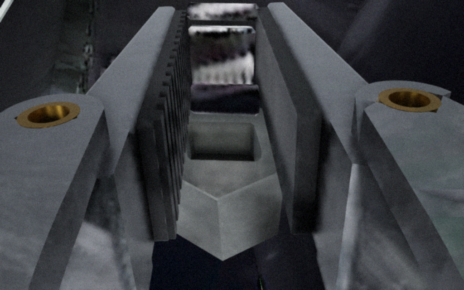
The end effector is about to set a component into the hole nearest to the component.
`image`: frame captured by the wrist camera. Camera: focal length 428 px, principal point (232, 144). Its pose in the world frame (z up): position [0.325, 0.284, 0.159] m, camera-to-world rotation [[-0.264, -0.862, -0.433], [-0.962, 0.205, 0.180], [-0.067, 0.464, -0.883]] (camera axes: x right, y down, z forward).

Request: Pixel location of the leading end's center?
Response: (223, 110)

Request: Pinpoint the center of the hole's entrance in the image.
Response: (222, 140)

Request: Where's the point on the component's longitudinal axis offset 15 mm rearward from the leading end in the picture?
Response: (224, 56)

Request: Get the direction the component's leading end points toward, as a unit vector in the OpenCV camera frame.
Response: [-0.02, 0.91, 0.42]

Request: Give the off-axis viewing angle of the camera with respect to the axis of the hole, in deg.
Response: 42

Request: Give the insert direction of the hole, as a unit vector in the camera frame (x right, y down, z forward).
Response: [0.02, 0.66, 0.75]

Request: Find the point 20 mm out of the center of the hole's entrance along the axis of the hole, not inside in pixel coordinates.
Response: (219, 88)

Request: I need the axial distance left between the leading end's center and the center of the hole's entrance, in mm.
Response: 12.3

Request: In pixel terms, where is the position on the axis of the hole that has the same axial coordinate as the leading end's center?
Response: (220, 110)

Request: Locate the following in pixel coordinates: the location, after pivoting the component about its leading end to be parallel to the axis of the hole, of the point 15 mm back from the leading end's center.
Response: (220, 66)

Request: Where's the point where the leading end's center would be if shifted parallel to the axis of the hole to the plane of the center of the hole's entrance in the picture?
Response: (224, 140)

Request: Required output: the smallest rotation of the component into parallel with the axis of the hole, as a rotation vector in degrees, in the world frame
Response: [-7, -23, 1]

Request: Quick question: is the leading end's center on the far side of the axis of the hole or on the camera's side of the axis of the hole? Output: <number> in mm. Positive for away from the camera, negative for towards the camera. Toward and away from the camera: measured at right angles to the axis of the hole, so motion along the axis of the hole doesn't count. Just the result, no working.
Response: -0.1

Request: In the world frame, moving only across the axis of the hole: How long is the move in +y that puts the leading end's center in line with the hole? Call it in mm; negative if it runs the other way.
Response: 0.6

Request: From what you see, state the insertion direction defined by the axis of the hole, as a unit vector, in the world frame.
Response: [-0.90, 0.25, -0.36]

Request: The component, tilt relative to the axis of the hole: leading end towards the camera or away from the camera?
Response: towards

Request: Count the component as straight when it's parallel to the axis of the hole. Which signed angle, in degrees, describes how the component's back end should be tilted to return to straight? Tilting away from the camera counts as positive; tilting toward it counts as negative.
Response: -23°

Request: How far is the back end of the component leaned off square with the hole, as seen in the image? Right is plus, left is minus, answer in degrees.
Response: 4°

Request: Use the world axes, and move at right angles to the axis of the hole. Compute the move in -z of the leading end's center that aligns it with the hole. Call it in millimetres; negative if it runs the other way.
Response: 0.1
